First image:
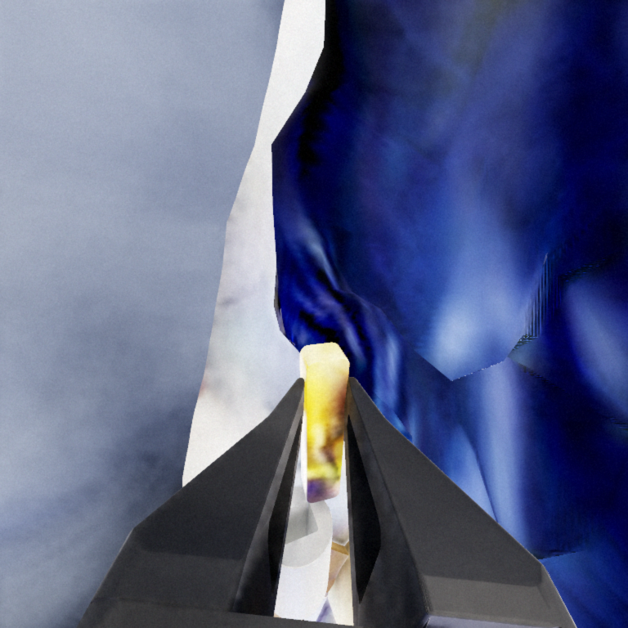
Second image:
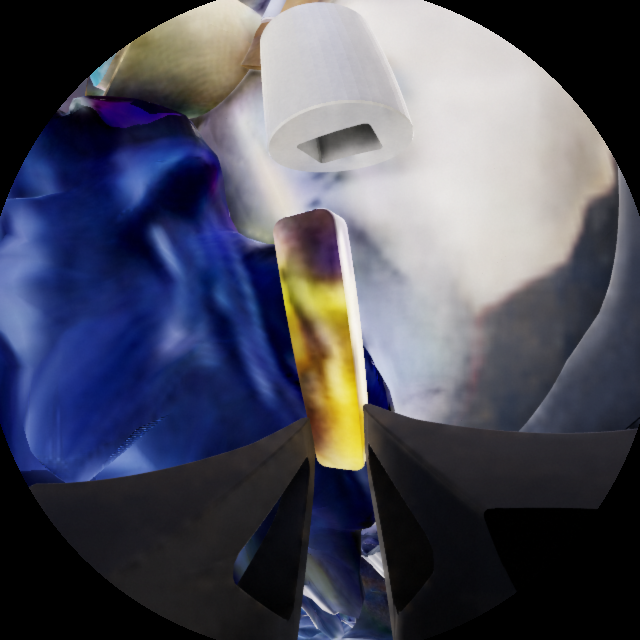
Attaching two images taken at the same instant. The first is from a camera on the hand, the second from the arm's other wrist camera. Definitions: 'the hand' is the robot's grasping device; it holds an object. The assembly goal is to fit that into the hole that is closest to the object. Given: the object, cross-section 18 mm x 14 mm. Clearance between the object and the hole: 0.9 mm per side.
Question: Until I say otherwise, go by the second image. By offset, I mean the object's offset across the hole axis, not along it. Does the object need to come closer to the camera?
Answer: Yes.
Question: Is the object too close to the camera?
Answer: No.
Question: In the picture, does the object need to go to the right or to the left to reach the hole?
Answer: It needs to go to the right.
